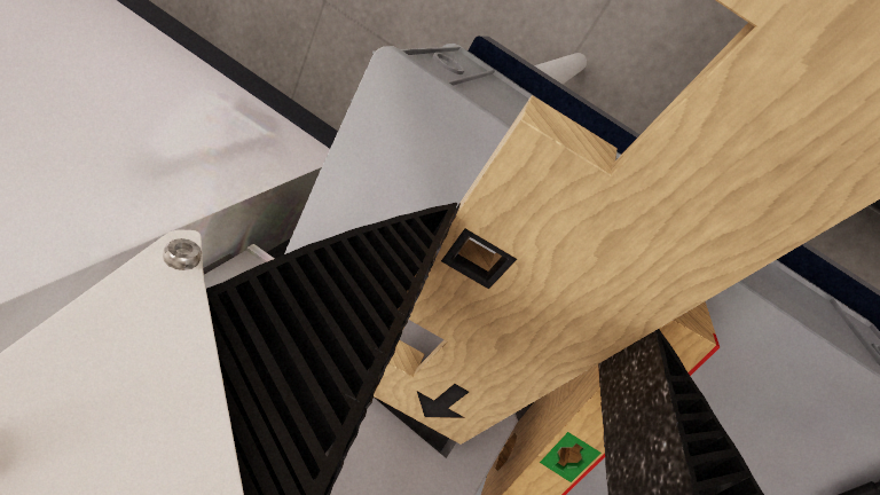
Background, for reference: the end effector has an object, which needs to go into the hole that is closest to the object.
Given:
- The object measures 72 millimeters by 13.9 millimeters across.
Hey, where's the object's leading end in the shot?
(407, 401)

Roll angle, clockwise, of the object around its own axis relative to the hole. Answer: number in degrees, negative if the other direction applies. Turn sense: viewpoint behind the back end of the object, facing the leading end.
-11

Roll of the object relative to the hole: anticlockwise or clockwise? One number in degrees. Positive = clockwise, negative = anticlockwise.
-11

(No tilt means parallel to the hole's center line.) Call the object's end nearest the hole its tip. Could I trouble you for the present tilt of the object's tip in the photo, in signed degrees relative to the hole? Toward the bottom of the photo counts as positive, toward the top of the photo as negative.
+13°

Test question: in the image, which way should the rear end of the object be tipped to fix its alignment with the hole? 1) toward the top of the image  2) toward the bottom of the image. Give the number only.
2

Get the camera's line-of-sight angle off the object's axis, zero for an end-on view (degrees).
27°

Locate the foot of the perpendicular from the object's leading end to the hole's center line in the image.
(408, 402)

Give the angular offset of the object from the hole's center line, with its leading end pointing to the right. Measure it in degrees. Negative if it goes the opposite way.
-7

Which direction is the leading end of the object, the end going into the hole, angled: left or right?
left

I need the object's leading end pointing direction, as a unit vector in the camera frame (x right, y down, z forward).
[-0.39, 0.56, 0.73]

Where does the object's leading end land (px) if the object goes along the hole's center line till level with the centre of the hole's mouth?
(403, 402)

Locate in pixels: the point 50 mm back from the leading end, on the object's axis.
(444, 367)
